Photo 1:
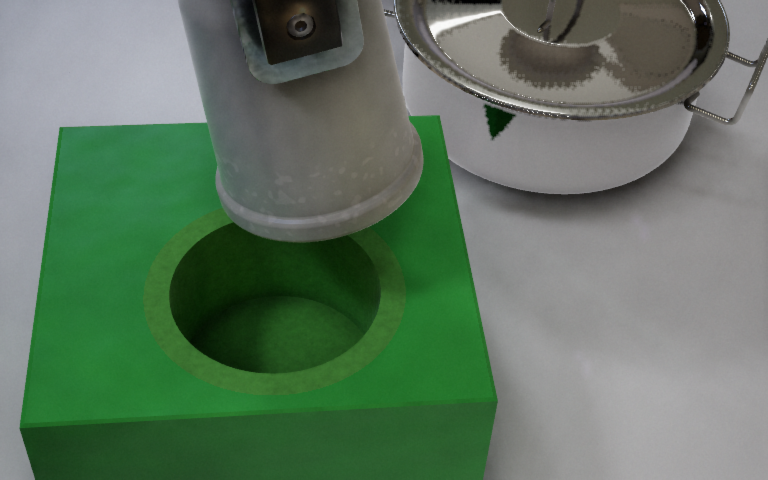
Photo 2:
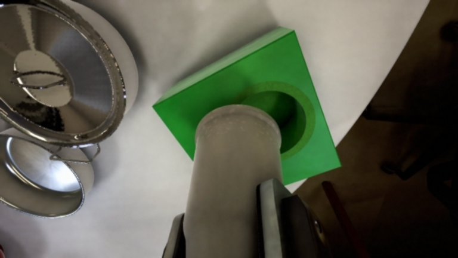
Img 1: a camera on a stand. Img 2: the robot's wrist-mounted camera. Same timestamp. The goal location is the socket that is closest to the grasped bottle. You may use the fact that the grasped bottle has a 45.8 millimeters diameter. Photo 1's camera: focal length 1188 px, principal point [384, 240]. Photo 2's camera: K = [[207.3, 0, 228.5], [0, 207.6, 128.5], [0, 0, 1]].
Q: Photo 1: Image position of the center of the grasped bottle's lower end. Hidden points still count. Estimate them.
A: [321, 176]
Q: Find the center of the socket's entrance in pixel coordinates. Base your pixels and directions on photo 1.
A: [275, 289]
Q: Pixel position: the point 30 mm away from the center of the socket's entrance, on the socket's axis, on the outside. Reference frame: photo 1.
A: [272, 192]
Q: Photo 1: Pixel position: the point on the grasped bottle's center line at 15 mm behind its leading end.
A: [308, 121]
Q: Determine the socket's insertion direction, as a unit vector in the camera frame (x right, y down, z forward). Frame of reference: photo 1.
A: [-0.04, 0.69, 0.72]
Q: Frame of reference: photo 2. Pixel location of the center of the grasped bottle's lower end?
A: [237, 138]
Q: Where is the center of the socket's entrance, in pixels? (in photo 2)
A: [268, 126]
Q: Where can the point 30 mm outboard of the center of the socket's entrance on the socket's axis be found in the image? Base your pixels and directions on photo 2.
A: [275, 154]
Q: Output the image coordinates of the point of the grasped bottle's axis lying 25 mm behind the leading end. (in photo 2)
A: [236, 175]
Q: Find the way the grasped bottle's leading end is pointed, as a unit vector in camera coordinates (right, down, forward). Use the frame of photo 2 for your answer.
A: [0.05, -0.66, 0.75]
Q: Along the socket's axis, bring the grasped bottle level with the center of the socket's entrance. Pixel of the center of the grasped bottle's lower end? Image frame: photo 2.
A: [237, 122]
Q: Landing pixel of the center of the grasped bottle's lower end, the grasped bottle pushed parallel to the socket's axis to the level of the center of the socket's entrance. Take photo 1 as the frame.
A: [321, 236]
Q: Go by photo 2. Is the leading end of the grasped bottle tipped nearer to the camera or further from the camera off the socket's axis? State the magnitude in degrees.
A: 12° nearer
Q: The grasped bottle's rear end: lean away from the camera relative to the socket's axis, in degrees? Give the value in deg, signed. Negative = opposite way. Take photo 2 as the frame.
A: 12
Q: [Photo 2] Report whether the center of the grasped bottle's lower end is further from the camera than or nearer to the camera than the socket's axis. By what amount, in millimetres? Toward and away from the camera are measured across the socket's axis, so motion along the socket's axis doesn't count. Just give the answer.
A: 5.7 mm nearer
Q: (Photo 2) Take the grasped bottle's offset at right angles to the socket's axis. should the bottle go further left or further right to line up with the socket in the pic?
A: further right
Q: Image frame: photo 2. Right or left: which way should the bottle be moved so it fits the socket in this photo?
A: right
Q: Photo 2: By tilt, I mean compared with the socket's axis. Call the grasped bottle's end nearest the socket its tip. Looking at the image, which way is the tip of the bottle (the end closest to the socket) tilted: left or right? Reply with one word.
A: right
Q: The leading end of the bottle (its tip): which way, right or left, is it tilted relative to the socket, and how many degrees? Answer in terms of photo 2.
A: Right, 3°
